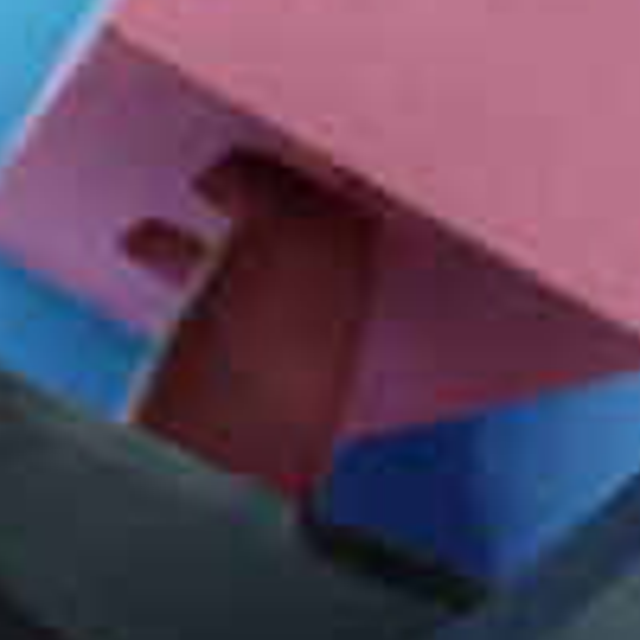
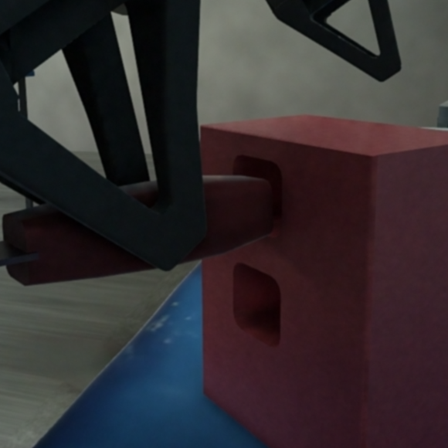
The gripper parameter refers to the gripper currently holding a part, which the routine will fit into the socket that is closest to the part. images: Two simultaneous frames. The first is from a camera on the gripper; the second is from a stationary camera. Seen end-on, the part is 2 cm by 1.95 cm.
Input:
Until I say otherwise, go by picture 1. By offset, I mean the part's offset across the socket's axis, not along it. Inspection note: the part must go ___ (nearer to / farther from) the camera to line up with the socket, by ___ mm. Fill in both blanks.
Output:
Nearer to, 2.5 mm

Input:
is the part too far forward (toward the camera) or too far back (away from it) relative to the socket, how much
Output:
too far back, 2.5 mm

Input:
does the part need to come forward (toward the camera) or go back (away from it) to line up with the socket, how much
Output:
forward, 2.5 mm

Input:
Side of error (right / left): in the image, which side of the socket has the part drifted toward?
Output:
Right

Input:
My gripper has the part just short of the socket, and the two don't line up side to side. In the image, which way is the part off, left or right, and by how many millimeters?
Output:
Right, 1.8 mm

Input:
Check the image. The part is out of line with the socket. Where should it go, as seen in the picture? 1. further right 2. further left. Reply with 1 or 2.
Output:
2

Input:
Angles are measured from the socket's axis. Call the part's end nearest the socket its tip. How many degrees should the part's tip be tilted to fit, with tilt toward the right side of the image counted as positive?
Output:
3°

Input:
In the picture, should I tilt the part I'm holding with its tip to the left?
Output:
No

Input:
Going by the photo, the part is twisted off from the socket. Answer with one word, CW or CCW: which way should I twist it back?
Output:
CW
